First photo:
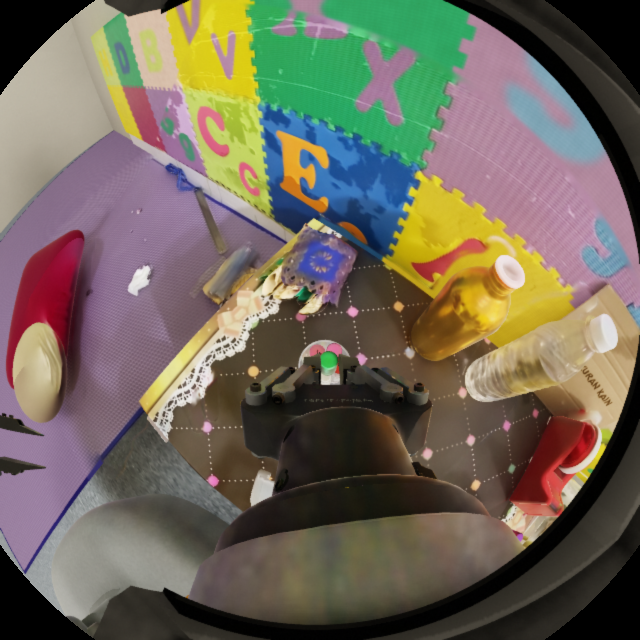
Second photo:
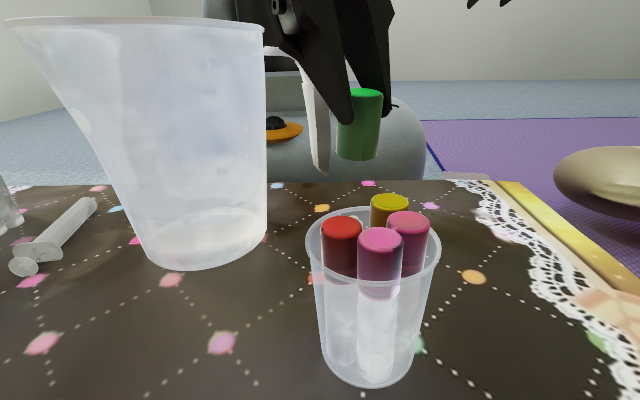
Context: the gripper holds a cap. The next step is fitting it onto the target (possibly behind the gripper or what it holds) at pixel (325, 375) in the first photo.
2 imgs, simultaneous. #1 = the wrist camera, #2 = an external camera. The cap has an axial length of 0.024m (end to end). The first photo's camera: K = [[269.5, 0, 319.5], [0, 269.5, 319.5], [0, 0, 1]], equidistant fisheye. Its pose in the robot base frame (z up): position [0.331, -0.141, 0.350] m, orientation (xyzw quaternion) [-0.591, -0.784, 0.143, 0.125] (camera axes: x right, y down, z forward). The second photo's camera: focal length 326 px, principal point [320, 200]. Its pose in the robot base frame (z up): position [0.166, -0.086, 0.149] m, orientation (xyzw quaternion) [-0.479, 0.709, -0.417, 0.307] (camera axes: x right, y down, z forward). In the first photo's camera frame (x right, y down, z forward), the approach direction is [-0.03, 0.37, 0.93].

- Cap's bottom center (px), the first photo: [327, 367]
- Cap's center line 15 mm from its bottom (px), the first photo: [328, 362]
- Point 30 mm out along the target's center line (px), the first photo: [327, 369]
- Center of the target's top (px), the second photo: [353, 216]
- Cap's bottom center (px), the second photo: [356, 152]
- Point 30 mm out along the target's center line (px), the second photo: [353, 152]
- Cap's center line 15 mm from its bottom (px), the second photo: [359, 115]
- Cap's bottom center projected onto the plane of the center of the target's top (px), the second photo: [355, 218]
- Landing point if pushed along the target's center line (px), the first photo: [326, 373]
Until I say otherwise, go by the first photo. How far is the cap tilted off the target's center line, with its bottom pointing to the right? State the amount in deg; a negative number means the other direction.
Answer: 0
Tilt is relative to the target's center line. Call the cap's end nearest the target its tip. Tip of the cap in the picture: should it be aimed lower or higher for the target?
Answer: higher
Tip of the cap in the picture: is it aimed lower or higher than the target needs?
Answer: lower
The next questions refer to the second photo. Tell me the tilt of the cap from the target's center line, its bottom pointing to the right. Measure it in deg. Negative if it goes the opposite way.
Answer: -3
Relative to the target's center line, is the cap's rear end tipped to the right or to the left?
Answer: Right
